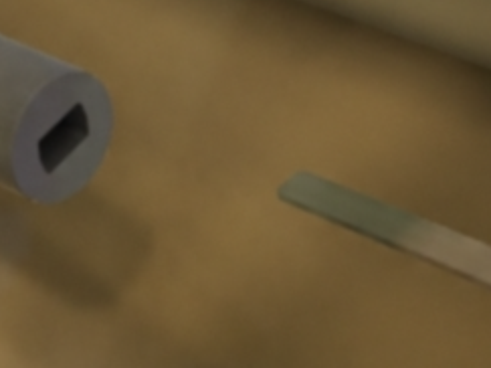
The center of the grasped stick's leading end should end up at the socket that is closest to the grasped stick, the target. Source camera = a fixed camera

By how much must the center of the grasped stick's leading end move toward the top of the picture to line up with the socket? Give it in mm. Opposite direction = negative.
-5.8
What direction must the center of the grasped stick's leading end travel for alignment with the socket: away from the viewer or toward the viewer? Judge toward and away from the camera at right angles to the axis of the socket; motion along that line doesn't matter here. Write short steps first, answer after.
Leading end at [289, 183], socket at [63, 138]
Gap along the axis ≈ 26.3 mm
Pushed straight in, it lands at [123, 111]
Its miss has a component of 44.3 px away from the viewer
Scale that way ≈ 5.5 px/mm
Offset = 44.3 / 5.5 = 8.1 mm
Answer: toward
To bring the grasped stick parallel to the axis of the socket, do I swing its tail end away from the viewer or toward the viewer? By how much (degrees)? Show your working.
If it were straight, the grasped stick would be seen about 56° from end-on
It's seen about 48° from end-on
Its tail end leans 56 - 48 = 8° toward the viewer, so its leading end points away from the viewer
Answer: 8° away
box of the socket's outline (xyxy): [38, 102, 88, 173]
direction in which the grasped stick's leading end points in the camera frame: [-0.66, -0.35, 0.67]
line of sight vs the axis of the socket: 49°
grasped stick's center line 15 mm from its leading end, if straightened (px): [394, 230]
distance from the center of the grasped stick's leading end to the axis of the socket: 9.9 mm
